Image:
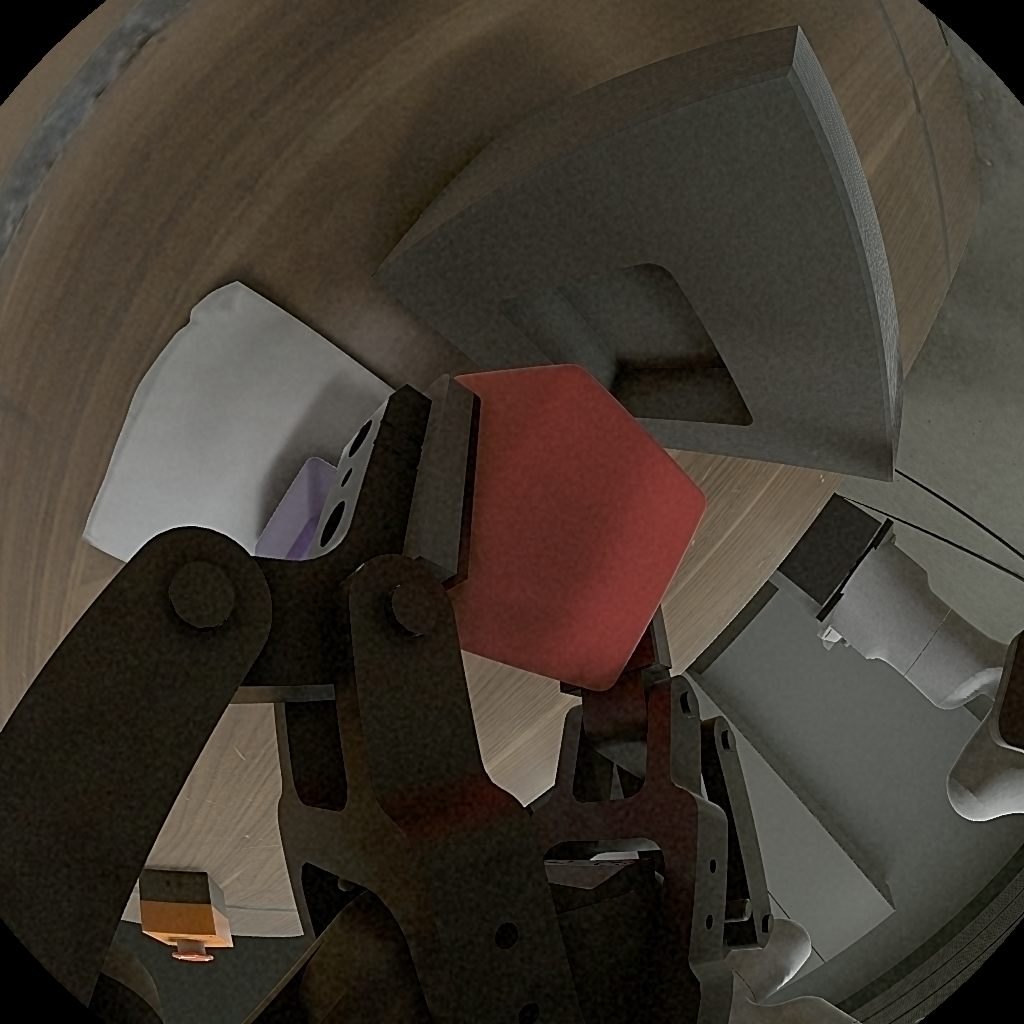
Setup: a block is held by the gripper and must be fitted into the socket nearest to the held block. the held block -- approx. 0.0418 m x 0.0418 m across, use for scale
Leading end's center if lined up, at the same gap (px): [588, 436]
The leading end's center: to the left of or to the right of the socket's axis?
Left
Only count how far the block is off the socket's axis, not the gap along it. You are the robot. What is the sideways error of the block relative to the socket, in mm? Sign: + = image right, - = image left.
-2.1 mm
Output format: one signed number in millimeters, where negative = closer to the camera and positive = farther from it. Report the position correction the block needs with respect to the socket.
1.9
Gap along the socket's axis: 19.8 mm
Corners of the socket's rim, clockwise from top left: [491, 304], [662, 259], [756, 427], [603, 415]
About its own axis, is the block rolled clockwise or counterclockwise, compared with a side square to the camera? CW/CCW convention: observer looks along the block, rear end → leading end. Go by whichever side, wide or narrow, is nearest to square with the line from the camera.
Clockwise
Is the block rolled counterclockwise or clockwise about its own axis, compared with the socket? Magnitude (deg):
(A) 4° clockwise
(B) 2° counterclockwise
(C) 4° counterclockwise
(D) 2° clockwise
C
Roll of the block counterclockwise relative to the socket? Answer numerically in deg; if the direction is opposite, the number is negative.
4
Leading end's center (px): [579, 428]
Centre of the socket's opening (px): [625, 359]
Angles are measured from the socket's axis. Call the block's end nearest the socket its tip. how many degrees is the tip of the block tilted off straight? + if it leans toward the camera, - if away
+4°
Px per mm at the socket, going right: 4.8
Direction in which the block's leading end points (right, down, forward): [0.48, -0.87, 0.07]
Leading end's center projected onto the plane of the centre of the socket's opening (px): [618, 350]
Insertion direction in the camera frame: [0.45, -0.88, 0.14]
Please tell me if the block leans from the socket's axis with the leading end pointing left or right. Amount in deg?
Right, 2°
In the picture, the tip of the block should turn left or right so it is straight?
left
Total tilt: 4°
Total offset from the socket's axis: 2.9 mm
